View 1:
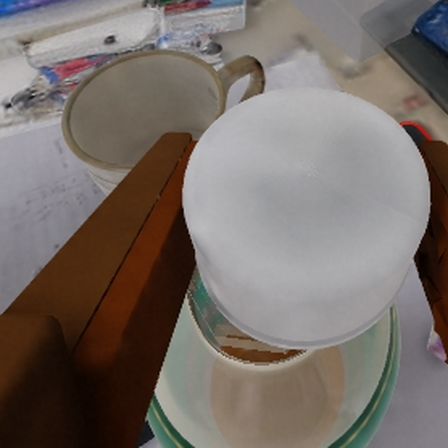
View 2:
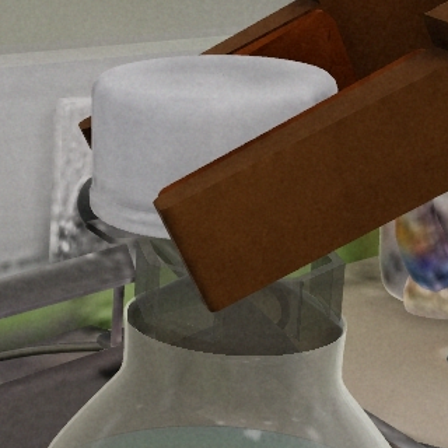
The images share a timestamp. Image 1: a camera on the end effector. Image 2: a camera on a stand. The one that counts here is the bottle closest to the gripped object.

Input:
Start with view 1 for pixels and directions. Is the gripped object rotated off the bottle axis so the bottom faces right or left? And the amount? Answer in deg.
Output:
0°
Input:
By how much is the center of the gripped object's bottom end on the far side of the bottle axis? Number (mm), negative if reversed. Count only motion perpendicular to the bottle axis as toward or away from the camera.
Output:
1
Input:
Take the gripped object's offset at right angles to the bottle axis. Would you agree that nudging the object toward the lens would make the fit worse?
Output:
No
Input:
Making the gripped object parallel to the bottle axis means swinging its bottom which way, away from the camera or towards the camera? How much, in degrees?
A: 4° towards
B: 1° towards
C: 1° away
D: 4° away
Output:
D
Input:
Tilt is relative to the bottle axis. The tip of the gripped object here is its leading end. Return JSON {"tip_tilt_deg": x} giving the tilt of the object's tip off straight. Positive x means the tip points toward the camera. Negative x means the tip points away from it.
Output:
{"tip_tilt_deg": 4}
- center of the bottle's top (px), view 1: (265, 251)
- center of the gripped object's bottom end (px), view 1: (304, 231)
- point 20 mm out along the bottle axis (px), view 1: (259, 188)
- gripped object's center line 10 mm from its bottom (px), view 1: (307, 195)
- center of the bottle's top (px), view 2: (239, 250)
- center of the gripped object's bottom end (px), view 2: (215, 204)
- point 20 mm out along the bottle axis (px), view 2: (250, 85)
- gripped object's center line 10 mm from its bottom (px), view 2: (214, 124)
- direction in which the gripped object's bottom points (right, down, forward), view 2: [0.01, 0.97, 0.26]
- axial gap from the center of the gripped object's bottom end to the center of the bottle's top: 4 mm
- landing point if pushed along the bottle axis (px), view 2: (213, 237)
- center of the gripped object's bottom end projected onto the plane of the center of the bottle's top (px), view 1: (303, 241)
